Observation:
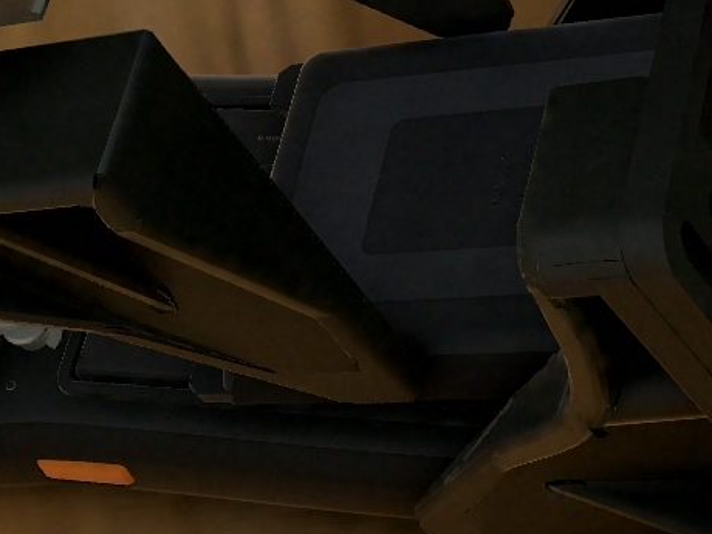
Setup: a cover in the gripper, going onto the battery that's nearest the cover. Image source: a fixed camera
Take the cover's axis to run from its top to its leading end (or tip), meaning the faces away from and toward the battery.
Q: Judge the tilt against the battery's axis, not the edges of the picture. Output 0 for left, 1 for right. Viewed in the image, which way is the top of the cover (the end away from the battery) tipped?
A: 0
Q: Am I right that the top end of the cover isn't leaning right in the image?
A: Yes
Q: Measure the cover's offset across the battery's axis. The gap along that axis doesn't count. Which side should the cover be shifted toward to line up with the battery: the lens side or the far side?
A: the far side
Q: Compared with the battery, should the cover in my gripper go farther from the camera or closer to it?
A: It should go farther from the camera.
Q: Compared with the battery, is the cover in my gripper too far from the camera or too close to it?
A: It's too close to the camera.
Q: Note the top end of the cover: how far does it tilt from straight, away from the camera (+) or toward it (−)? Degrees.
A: 5°
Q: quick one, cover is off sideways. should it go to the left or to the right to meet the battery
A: to the left
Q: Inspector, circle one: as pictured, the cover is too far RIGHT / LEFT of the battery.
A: Right
